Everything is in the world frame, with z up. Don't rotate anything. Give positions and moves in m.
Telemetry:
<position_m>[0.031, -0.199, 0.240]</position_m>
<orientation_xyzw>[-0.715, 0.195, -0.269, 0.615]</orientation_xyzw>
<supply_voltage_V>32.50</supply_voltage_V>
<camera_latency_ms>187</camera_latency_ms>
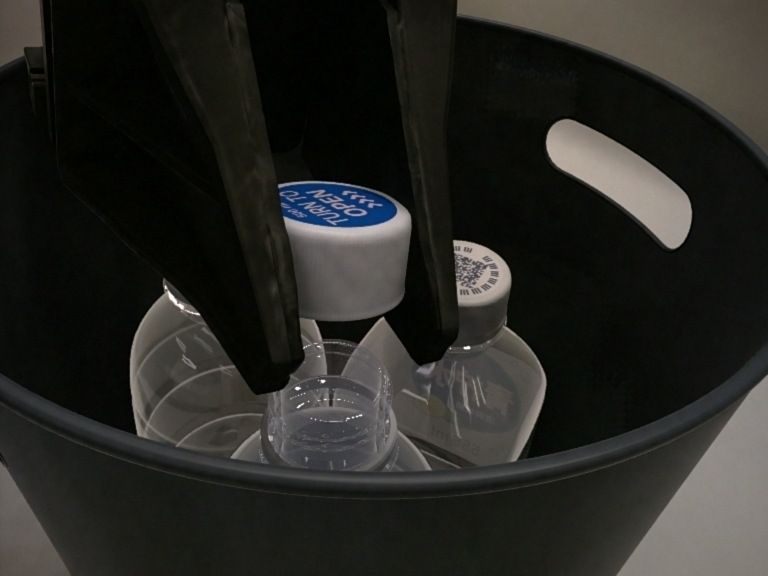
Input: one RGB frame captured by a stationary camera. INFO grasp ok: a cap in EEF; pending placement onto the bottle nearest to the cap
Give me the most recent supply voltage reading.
32.50 V
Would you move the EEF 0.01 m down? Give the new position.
[0.031, -0.199, 0.230]
